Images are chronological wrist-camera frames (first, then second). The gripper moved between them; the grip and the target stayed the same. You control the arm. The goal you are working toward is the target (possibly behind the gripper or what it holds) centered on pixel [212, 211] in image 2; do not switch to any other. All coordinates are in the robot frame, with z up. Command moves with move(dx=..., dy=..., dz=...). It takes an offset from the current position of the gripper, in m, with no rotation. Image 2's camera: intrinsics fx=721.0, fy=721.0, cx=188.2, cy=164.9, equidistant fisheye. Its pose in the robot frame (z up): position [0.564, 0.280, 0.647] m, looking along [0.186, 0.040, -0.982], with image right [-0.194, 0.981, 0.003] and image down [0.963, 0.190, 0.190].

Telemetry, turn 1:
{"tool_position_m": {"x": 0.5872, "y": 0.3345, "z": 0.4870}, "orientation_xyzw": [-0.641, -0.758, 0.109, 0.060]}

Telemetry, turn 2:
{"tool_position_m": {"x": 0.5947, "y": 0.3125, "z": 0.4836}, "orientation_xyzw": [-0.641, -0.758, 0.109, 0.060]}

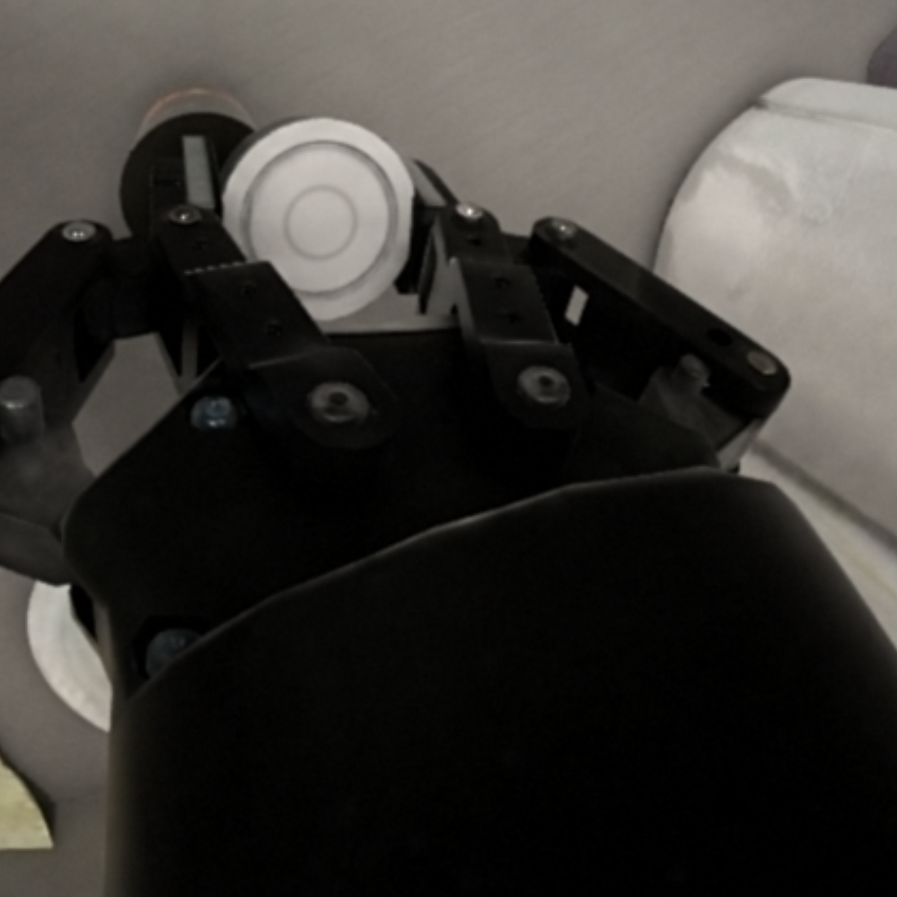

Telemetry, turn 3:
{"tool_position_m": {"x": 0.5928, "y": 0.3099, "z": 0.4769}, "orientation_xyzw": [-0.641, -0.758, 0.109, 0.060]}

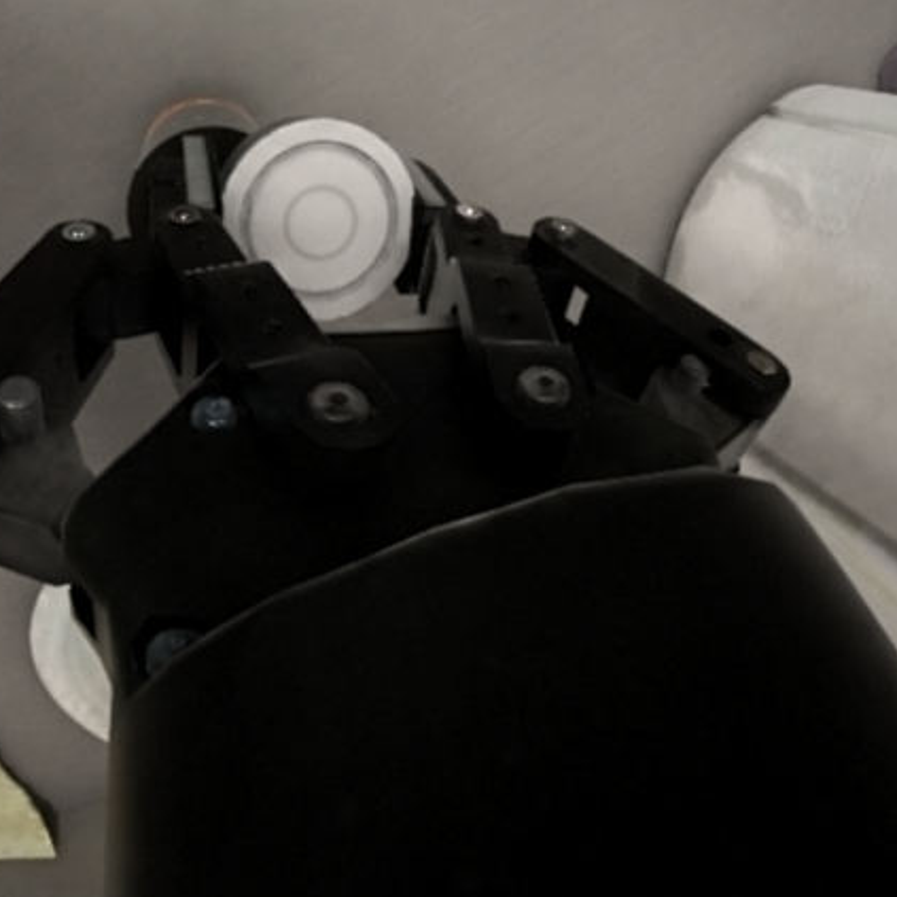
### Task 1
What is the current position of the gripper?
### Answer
{"x": 0.5928, "y": 0.3099, "z": 0.4769}
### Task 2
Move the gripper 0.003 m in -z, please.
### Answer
move(dx=0.0000, dy=0.0000, dz=-0.0030)
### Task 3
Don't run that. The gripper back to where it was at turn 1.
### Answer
move(dx=-0.0056, dy=0.0246, dz=0.0101)
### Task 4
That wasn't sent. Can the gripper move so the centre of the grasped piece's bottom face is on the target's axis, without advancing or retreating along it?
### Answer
move(dx=0.0080, dy=-0.0180, dz=0.0000)
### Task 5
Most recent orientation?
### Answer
[-0.641, -0.758, 0.109, 0.060]
